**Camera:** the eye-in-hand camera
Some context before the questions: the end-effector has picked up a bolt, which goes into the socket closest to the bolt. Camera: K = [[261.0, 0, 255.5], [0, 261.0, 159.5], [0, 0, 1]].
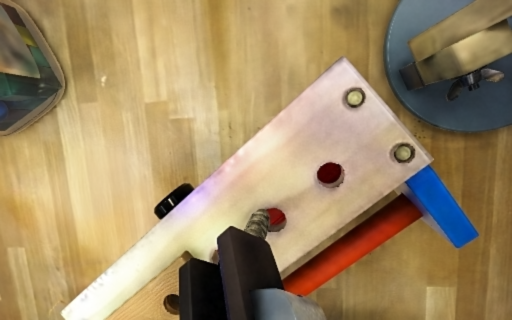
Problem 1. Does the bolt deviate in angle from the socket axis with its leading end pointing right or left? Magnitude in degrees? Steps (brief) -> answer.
Leading end at (262, 215)
20 mm back along its center line: (255, 232)
If it were straight, that would be at (256, 229)
The difference has a component of 0.7 px left
At about 2.03 px/mm, that's 0.7 / 2.03 = 0.3 mm
Its rear end leans asin(0.3 / 20) = 1° that way, so its leading end points right
So: Right, 1 deg
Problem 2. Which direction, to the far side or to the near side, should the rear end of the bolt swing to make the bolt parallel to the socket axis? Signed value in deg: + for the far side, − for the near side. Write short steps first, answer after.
If it were straight, the bolt would be seen about 22° from end-on
It's seen about 27° from end-on
Its rear end leans 27 - 22 = 5° to the far side, so its leading end points to the near side
So: -5
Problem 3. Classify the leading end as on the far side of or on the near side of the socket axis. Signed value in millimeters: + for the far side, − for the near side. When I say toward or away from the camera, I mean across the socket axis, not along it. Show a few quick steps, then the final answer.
Leading end at (262, 215), socket at (273, 220)
Gap along the axis ≈ 0.9 mm
Pushed straight in, it lands at (262, 214)
Its miss has a component of 2.2 px to the near side
Scale that way ≈ 1.66 px/mm
Offset = 2.2 / 1.66 = 1.3 mm
So: -1.3
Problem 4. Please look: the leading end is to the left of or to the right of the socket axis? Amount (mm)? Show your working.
Leading end at (262, 215), socket at (273, 220)
Gap along the axis ≈ 0.9 mm
Pushed straight in, it lands at (262, 214)
Its miss has a component of 12.2 px left
Scale that way ≈ 1.76 px/mm
Offset = 12.2 / 1.76 = 6.9 mm
So: Left, 6.9 mm
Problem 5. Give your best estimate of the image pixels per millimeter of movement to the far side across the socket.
1.7
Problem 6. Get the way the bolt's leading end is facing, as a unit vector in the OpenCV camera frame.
[0.20, -0.23, 0.95]
